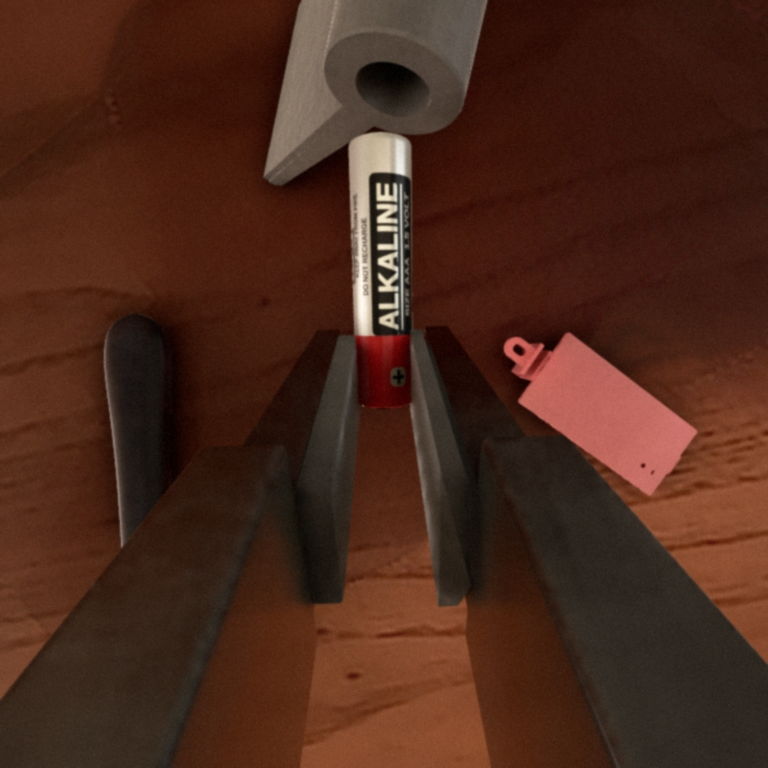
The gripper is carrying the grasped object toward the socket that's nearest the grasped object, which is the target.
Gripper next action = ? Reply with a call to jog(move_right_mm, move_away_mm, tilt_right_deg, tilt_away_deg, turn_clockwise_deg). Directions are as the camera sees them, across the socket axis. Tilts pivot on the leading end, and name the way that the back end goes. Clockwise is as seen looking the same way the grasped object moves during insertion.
jog(0.3, 2.6, -15, -5, 0)

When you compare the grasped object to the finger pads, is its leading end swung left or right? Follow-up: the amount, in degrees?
1 degree right
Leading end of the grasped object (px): [379, 144]
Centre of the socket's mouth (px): [393, 91]
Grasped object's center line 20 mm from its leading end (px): [382, 270]
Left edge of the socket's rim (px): [355, 79]
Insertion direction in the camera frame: [0.22, -0.97, -0.05]
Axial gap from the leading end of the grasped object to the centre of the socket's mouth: 10.2 mm
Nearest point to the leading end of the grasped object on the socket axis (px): [379, 152]
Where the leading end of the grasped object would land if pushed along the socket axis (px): [393, 81]
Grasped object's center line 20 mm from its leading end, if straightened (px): [353, 264]
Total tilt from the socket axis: 15 degrees
